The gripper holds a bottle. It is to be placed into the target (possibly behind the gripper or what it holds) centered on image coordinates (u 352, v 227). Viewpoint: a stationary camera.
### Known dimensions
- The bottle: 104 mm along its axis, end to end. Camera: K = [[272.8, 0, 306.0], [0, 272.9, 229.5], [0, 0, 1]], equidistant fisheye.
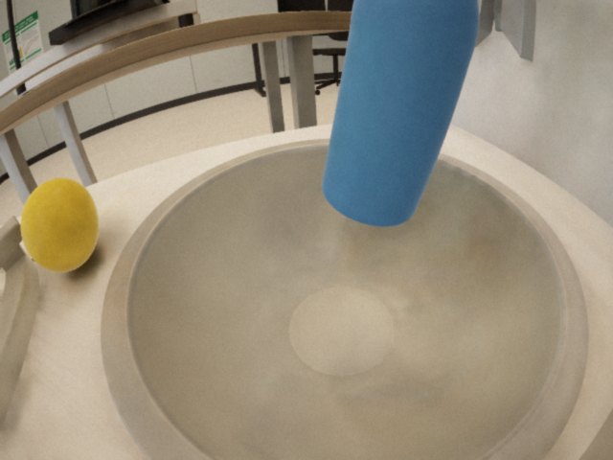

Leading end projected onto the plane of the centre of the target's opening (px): (368, 204)
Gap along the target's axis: 0.0038 m
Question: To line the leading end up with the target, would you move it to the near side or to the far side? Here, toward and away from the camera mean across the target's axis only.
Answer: Near side
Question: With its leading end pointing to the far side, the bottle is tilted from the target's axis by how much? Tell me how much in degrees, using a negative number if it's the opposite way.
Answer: 3
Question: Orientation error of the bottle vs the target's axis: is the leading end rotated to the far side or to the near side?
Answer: Far side
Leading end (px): (369, 195)
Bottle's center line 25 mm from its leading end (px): (389, 126)
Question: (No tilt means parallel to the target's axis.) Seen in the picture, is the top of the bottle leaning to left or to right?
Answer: right
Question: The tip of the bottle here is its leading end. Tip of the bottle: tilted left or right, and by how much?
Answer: Left by 11°
